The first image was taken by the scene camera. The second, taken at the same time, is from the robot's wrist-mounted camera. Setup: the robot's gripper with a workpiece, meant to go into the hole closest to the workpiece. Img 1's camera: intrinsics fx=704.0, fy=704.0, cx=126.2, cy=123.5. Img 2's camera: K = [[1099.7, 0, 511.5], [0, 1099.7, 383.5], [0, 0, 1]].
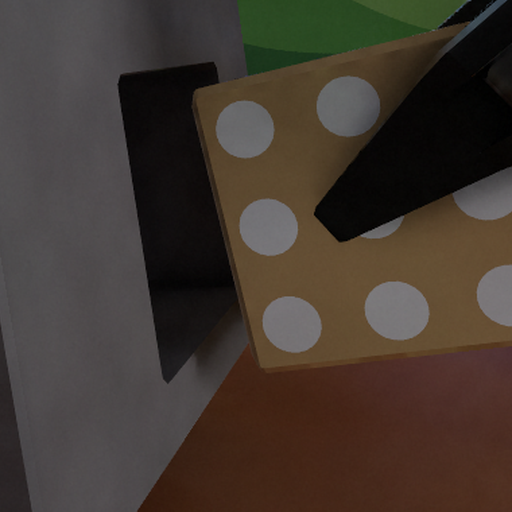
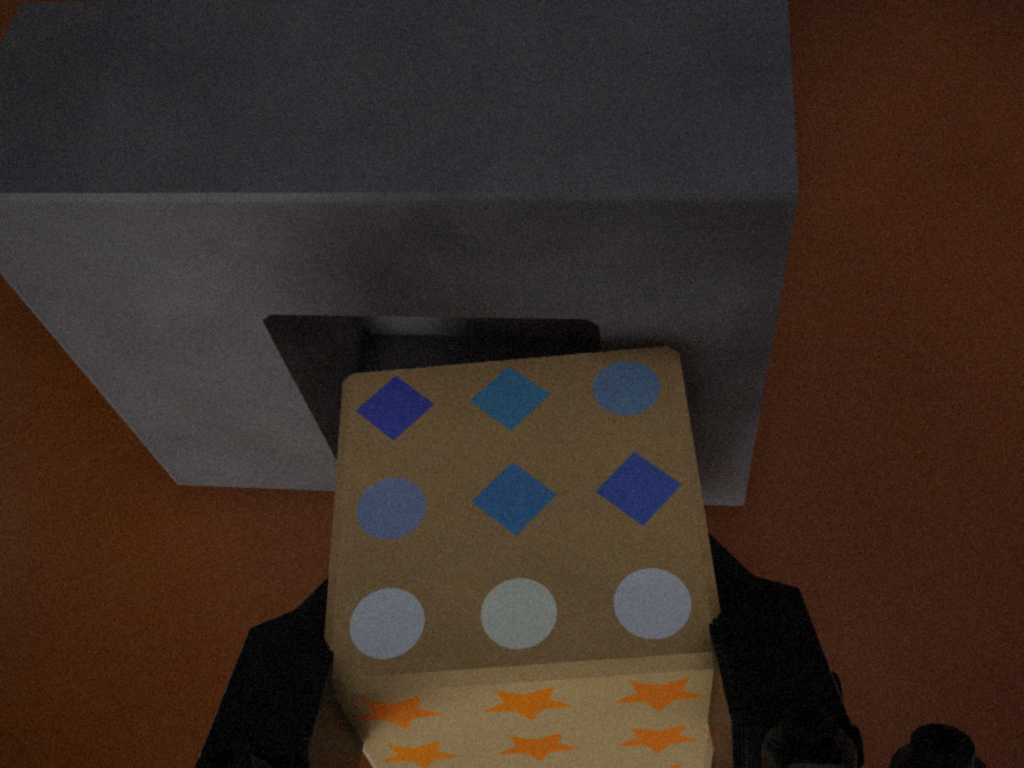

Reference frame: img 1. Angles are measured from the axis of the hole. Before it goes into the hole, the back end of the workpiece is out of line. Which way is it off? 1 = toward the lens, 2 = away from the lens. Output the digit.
2
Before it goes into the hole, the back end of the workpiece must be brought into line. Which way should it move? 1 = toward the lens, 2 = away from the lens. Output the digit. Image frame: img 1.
1
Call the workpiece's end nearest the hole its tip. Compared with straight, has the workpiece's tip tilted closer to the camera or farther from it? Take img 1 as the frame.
Closer to the camera.
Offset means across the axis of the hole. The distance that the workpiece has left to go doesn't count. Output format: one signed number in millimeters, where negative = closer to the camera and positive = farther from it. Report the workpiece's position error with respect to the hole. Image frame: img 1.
13
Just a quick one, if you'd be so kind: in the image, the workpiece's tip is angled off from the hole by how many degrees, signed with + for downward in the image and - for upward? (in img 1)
+7°
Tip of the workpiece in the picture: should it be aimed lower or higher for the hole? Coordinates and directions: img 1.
higher
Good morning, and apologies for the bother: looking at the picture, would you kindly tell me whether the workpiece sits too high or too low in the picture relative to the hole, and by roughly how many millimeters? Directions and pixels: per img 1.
Too low, by 2 mm
